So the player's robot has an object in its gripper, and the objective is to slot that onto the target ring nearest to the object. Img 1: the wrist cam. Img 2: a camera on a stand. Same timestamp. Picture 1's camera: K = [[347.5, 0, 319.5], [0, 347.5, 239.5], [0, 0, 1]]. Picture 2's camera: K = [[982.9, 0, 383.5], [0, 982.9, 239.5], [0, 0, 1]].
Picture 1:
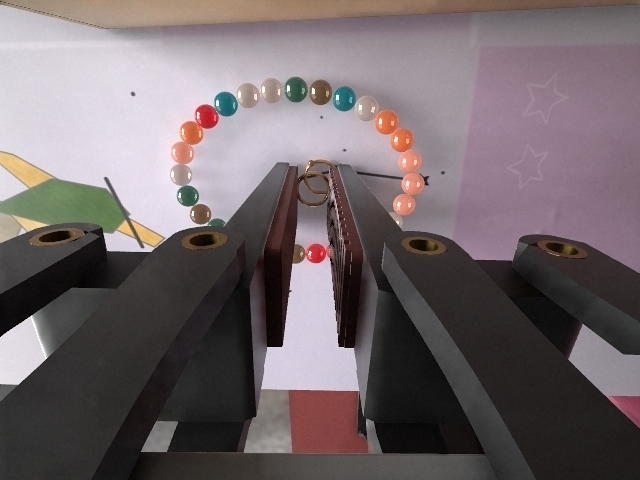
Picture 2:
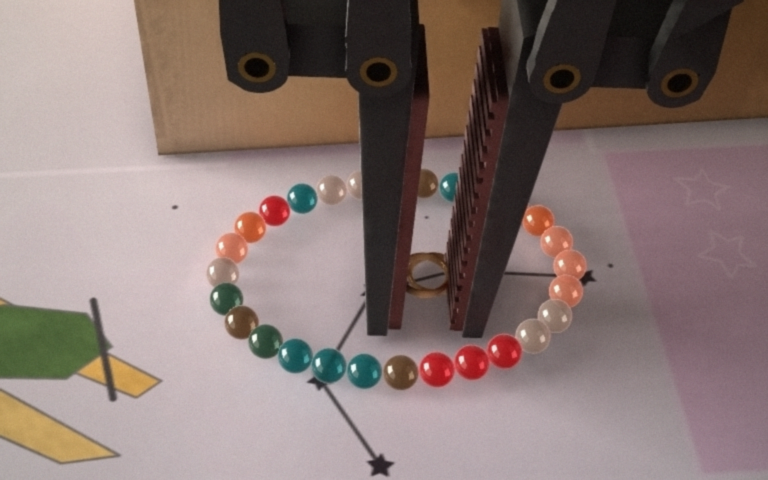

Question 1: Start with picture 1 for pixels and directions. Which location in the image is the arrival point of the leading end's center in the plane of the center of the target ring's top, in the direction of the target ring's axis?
(314, 186)
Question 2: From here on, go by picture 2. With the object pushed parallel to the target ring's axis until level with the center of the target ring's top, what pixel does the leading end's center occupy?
(424, 281)
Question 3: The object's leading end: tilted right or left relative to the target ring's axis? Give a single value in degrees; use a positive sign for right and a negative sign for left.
-3.8
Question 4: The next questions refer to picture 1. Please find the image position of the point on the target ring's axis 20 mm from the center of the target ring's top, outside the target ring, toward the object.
(317, 191)
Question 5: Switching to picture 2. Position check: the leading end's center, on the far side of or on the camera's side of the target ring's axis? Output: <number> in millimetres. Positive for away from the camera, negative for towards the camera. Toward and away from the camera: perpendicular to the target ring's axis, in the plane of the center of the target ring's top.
-3.8
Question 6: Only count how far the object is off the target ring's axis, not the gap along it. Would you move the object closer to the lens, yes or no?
No
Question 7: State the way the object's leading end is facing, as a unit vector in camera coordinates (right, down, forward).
[-0.06, 0.66, 0.75]
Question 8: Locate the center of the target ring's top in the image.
(432, 269)
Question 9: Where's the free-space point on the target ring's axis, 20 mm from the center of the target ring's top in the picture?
(435, 212)
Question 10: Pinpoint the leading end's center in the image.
(424, 277)
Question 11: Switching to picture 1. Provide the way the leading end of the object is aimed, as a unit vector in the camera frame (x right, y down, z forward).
[-0.02, -0.40, 0.92]
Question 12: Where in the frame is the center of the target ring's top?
(320, 177)
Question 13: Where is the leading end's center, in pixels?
(313, 187)
